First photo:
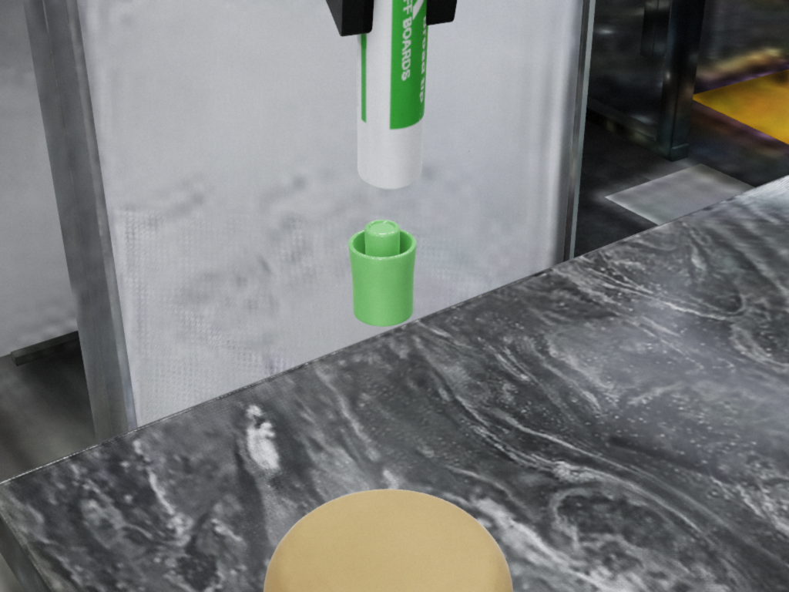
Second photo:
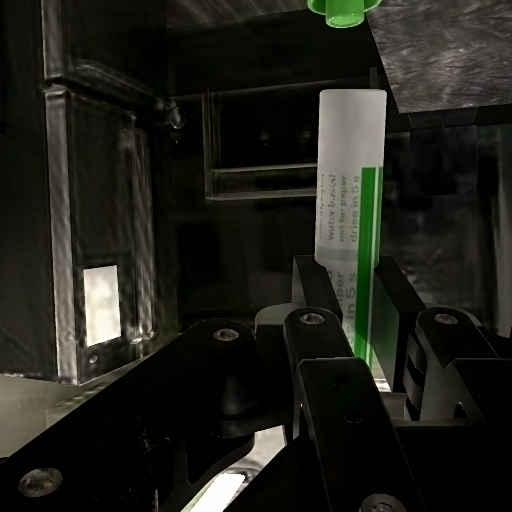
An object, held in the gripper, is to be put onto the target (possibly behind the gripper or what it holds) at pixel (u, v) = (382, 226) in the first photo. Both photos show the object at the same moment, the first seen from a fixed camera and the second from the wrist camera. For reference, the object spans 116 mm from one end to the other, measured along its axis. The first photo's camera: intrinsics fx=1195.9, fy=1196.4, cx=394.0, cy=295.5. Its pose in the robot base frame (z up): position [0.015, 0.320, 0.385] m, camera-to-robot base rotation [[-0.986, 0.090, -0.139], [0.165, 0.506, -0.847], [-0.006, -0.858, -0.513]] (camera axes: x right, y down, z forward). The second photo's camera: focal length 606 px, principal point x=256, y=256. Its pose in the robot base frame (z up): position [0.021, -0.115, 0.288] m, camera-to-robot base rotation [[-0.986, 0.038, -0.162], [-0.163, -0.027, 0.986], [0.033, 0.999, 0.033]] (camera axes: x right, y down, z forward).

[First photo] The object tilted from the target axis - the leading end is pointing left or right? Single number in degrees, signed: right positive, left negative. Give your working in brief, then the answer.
Leading end at x=389, y=171
30 mm back along its center line: x=391, y=72
If it were straight, that would be at x=388, y=62
The difference has a component of 2.7 px right
At about 4.0 px/mm, that's 2.7 / 4.0 = 0.7 mm
Its back end leans asin(0.7 / 30) = 1° that way, so its leading end points left
Answer: -1

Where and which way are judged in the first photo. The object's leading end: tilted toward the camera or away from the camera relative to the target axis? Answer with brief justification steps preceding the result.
If it were straight, the object would be seen about 65° from end-on
It's seen about 54° from end-on
Its back end leans 65 - 54 = 11° toward the camera, so its leading end points away from the camera
Answer: away

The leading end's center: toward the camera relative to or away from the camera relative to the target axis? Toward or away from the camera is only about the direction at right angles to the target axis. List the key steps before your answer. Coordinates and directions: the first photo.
The first photo: leading end at x=389, y=171, target at x=382, y=226
The second photo: leading end at x=353, y=90, target at x=345, y=22
Let g be the gap along the axis, d the offset away from the first photo's camera, and s the offset to the right in the first photo
s ≈ 2.1 mm
In the first photo it looks 14.6 mm out along the axis: 0.89 g + 0.46 d = 14.6
In the second photo it looks 16.5 mm out along the axis: 0.95 g - 0.29 d + 0.15 s = 16.5
Solving: g = 16.8 mm, d = -0.8 mm
Answer: toward

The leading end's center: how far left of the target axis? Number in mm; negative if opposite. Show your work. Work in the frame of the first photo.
Leading end at x=389, y=171, target at x=382, y=226
Gap along the axis ≈ 16.8 mm
Pushed straight on, it lands at x=390, y=228
Its miss has a component of 7.9 px right
Scale that way ≈ 3.68 px/mm
Offset = 7.9 / 3.68 = 2.1 mm
Answer: -2.1
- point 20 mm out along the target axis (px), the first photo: x=381, y=159
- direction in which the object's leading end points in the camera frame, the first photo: [-0.02, 0.75, 0.67]
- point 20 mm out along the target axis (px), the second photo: x=347, y=101
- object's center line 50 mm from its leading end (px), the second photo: x=345, y=278
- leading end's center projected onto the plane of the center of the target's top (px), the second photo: x=351, y=23
